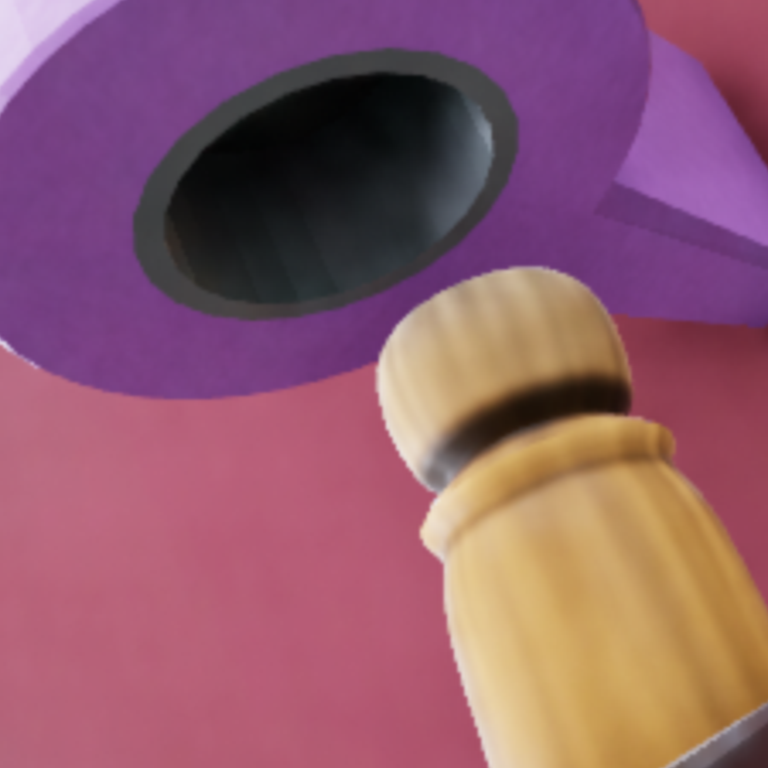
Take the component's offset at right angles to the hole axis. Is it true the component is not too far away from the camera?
No
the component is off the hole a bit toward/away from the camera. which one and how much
away, 10.5 mm
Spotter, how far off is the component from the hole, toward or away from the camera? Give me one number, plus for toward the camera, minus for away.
-10.5 mm
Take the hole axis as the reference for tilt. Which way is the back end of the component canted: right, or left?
It's canted left.
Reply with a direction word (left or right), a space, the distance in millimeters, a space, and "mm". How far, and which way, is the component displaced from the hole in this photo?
right 5.4 mm
